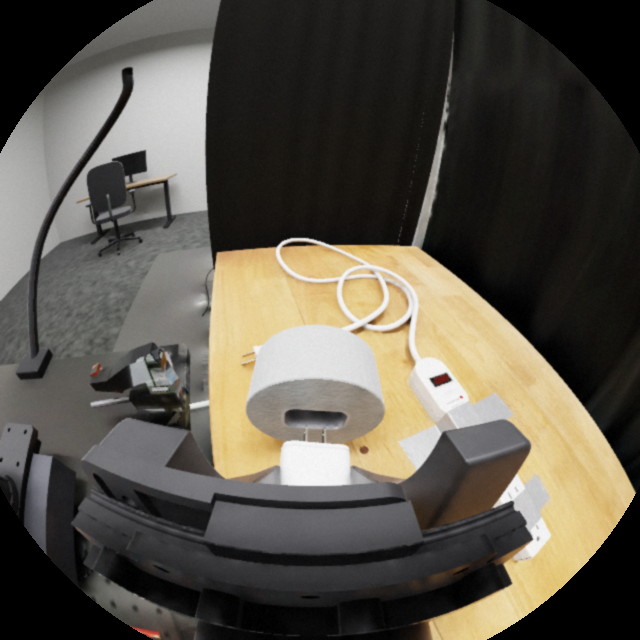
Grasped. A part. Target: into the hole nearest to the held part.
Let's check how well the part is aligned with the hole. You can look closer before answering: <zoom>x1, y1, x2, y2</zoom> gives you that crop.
<zoom>240, 370, 390, 520</zoom>
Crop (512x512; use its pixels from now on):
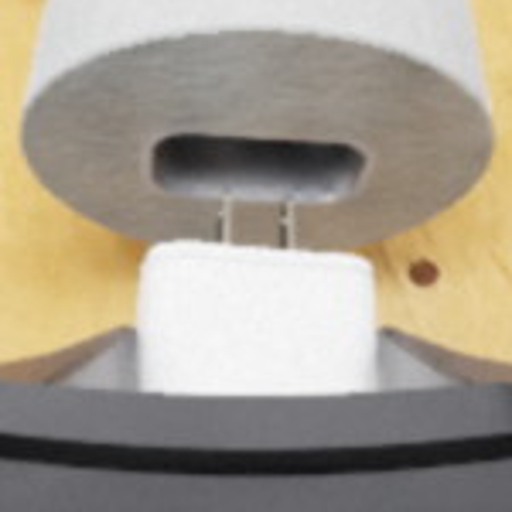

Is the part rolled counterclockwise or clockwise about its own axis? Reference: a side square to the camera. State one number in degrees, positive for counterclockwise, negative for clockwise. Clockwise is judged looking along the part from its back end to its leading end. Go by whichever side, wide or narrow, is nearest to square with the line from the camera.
-14

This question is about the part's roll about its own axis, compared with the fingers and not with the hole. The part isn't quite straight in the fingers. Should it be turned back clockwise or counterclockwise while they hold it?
It should be turned back counterclockwise, 13 degrees.

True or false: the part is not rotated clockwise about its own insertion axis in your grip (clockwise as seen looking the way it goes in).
False

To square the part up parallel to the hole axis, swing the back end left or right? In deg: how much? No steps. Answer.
0°

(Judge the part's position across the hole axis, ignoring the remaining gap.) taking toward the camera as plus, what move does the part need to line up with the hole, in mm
-7.8 mm

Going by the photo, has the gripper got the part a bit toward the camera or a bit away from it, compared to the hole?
A bit toward the camera, 7.8 mm.

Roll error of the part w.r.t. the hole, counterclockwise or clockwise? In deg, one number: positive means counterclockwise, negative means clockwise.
-8

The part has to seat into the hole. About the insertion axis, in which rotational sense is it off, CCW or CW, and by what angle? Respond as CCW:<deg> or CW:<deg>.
CW:8

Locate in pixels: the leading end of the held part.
[255, 198]

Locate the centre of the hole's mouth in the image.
[256, 171]

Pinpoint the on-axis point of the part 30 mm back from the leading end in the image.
[255, 339]

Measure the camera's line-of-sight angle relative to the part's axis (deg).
65°

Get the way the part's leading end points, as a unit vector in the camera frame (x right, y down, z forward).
[-0.01, -0.64, 0.76]

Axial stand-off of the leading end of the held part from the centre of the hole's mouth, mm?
10.4 mm

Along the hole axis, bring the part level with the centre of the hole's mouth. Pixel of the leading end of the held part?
[256, 154]

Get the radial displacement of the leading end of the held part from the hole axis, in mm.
7.8 mm
